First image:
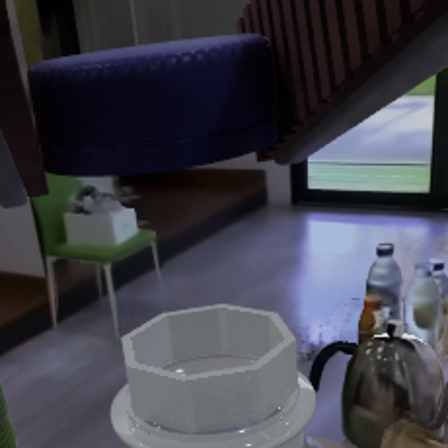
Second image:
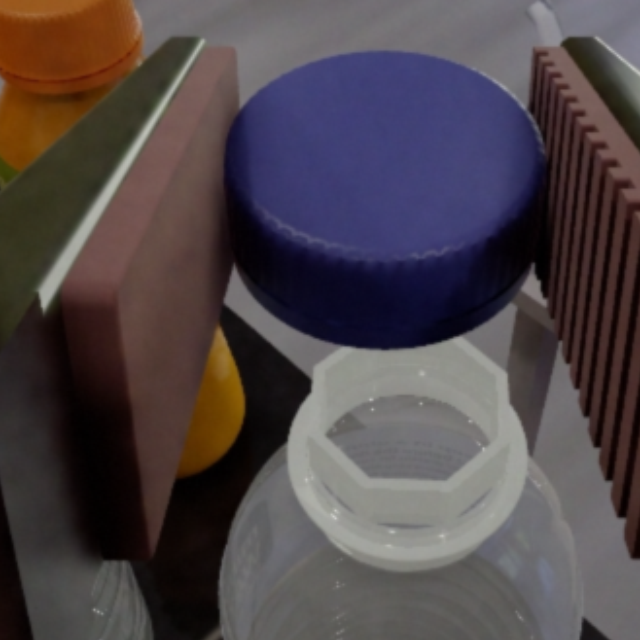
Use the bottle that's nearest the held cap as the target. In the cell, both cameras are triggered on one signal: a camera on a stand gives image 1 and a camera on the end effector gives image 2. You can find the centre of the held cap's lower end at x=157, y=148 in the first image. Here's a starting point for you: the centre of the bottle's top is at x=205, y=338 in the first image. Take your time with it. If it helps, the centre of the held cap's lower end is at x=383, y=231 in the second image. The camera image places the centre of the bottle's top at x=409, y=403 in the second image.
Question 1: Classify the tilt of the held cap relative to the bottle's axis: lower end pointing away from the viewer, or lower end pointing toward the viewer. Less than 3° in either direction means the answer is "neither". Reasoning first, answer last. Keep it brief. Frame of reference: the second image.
Lower end at x=383, y=231
10 mm back along its center line: x=384, y=156
If it were straight, that would be at x=383, y=156
The difference has a component of 0.7 px away from the viewer
At about 7.06 px/mm, that's 0.7 / 7.06 = 0.1 mm
Its top leans asin(0.1 / 10) = 1° that way, so its lower end points toward the viewer
Answer: neither
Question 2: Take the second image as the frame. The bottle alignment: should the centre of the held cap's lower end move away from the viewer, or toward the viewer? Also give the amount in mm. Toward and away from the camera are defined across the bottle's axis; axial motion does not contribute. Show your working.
The second image: lower end at x=383, y=231, bottle at x=409, y=403
The first image: lower end at x=157, y=148, bottle at x=205, y=338
Let g be the gap along the axis, d the offset away from the second image's camera, and s the offset to the right in the second image
s ≈ -3.6 mm
In the second image it looks 17.5 mm out along the axis: 0.57 g + 0.82 d + 0.02 s = 17.5
In the first image it looks 25.4 mm out along the axis: 0.91 g + 0.41 d + 0.06 s = 25.4
Solving: g = 26.9 mm, d = 2.7 mm
Answer: 2.7 mm toward
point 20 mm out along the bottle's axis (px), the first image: x=192, y=202
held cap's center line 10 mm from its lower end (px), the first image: x=147, y=66
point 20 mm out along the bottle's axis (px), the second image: x=415, y=295
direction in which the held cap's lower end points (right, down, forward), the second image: [0.00, 0.63, 0.78]
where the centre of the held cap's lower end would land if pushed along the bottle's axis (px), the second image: x=381, y=384
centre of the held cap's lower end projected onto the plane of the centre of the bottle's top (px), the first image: x=178, y=335
